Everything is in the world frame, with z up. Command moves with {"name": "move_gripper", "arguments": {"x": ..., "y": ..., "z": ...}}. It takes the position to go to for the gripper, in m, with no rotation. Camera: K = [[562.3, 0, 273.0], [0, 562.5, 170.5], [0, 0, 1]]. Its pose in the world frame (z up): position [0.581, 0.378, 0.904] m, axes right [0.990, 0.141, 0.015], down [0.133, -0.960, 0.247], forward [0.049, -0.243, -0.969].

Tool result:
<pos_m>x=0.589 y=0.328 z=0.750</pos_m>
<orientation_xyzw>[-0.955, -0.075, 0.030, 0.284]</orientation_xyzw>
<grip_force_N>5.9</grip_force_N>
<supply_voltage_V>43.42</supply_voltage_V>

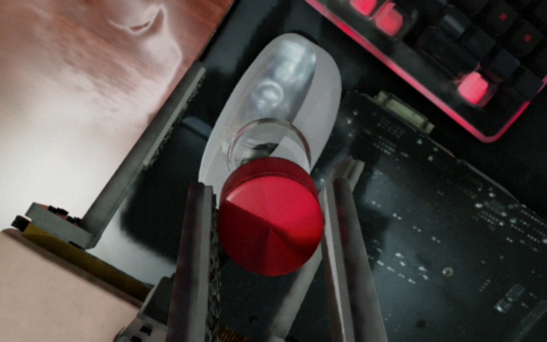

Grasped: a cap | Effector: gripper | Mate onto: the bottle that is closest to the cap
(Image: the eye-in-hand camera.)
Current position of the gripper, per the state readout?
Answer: x=0.589 y=0.328 z=0.750

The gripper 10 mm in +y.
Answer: {"name": "move_gripper", "arguments": {"x": 0.589, "y": 0.338, "z": 0.750}}

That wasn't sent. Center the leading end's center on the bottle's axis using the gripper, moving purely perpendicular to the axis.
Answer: {"name": "move_gripper", "arguments": {"x": 0.588, "y": 0.336, "z": 0.750}}
